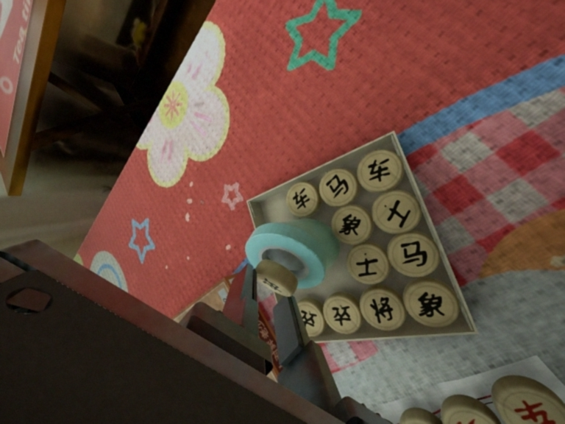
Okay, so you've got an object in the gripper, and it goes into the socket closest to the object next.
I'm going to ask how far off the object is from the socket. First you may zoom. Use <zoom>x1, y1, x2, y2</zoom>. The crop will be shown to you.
<zoom>230, 220, 330, 320</zoom>
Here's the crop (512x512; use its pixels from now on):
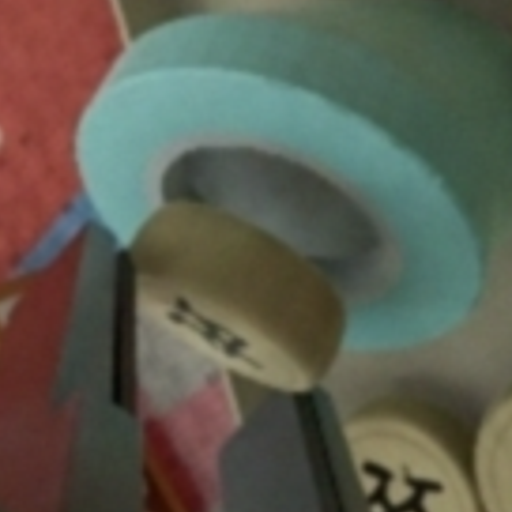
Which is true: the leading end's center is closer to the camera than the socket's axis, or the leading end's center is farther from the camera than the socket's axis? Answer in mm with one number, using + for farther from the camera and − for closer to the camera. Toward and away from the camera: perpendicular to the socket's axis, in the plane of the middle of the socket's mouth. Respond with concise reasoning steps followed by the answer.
Leading end at (255, 257), socket at (269, 225)
Gap along the axis ≈ 5.2 mm
Pushed straight in, it lands at (269, 223)
Its miss has a component of 1.4 px closer to the camera
Scale that way ≈ 4.16 px/mm
Offset = 1.4 / 4.16 = 0.3 mm
Answer: -0.3
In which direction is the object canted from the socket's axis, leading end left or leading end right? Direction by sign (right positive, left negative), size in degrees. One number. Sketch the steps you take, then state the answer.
Leading end at (255, 257)
10 mm back along its center line: (216, 327)
If it were straight, that would be at (226, 325)
The difference has a component of 8.9 px left
At about 8.32 px/mm, that's 8.9 / 8.32 = 1.1 mm
Its tail end leans asin(1.1 / 10) = 6° that way, so its leading end points right
Answer: 6
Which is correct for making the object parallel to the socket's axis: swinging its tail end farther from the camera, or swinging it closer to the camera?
closer
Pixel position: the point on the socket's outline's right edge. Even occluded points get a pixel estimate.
(378, 274)
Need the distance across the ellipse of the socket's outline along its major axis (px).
237 px
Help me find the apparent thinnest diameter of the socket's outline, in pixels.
127 px
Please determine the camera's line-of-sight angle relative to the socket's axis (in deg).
58°
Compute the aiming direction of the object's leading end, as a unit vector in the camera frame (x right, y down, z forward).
[0.48, -0.73, 0.49]
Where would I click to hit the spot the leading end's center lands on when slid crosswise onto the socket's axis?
(255, 258)
